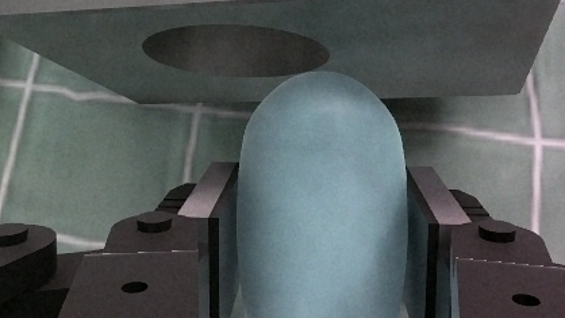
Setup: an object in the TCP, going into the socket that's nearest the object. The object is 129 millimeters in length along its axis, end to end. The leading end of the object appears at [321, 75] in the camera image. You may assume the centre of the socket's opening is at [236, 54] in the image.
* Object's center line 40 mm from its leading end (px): [321, 284]
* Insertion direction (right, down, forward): [0.03, -0.97, 0.25]
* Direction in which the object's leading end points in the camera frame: [0.02, -0.93, 0.36]
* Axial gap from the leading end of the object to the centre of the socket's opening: 3.2 mm
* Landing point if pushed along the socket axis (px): [321, 60]

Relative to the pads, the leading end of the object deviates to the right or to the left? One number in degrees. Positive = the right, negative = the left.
-0.6

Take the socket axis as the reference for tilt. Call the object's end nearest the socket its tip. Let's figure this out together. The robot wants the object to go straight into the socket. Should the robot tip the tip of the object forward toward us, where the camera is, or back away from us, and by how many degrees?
Forward toward us, 6.8 degrees.
